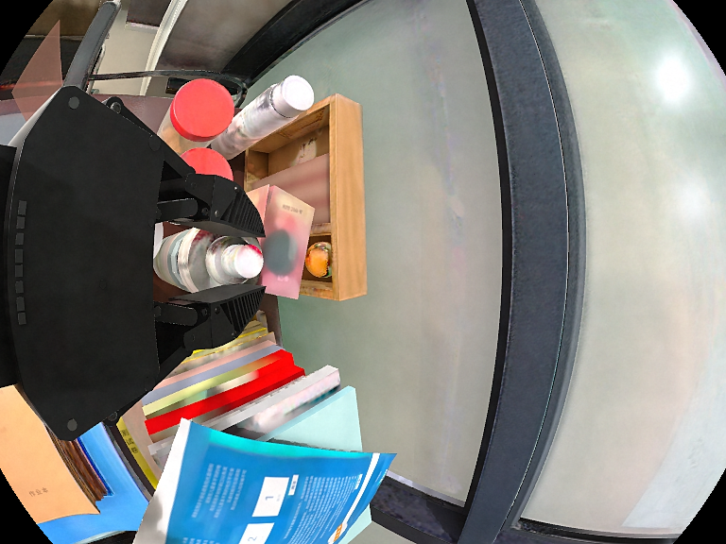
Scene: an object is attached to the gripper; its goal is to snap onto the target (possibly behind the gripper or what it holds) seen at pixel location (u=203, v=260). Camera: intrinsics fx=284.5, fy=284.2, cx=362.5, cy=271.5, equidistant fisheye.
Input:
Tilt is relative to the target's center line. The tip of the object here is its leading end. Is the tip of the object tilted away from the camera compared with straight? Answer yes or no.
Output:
no
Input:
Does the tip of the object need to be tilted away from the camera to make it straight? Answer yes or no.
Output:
yes
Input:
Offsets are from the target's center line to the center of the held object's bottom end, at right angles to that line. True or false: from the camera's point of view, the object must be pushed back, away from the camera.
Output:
True
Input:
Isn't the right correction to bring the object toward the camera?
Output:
No
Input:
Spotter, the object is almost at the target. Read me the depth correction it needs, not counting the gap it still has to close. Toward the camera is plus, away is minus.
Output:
-4 mm
